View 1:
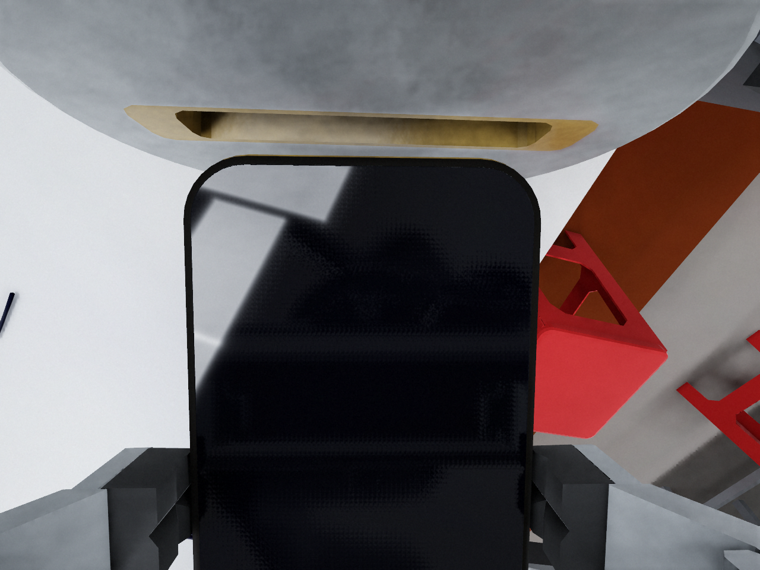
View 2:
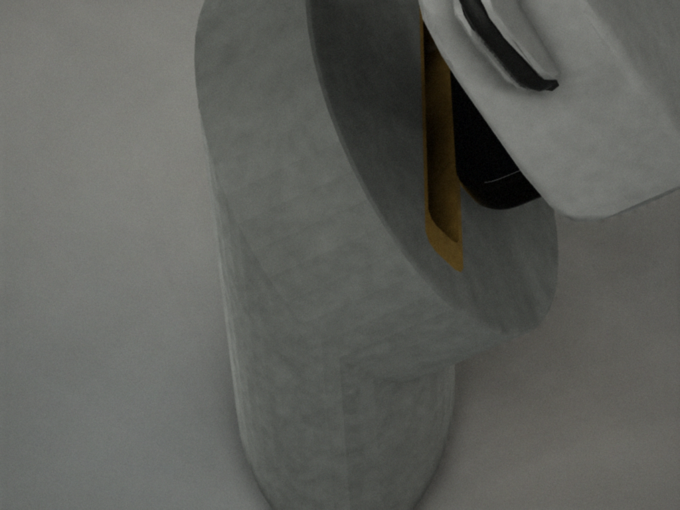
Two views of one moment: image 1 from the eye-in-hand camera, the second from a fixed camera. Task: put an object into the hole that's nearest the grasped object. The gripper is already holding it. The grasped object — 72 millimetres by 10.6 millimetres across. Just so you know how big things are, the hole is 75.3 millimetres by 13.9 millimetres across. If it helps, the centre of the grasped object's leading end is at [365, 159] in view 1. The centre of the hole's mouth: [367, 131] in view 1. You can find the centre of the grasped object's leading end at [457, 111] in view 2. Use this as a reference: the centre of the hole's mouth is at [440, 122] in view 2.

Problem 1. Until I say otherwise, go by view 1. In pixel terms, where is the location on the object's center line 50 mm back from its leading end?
[364, 396]
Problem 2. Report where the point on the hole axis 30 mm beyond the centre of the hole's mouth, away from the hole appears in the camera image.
[365, 273]
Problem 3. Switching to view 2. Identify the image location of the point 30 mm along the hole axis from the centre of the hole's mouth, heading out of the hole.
[538, 76]
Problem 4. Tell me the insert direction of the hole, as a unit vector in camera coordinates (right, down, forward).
[-0.82, 0.37, 0.44]
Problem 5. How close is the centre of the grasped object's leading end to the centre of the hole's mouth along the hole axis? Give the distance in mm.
6 mm
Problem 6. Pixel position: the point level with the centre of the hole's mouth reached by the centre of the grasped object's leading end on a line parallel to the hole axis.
[437, 120]
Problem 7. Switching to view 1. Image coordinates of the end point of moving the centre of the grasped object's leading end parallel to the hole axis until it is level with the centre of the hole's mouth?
[365, 128]
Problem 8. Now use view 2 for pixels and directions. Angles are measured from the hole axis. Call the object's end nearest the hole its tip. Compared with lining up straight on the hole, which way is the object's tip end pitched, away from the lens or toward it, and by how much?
Toward the lens, 2°
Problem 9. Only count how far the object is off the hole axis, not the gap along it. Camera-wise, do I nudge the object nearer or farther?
farther
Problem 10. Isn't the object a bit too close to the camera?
Yes
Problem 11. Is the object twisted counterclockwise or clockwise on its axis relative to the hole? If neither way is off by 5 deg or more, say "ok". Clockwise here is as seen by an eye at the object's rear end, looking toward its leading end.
ok
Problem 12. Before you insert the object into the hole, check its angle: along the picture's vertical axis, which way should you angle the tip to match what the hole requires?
Down
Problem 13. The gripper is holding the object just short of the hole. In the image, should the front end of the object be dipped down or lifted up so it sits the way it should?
down
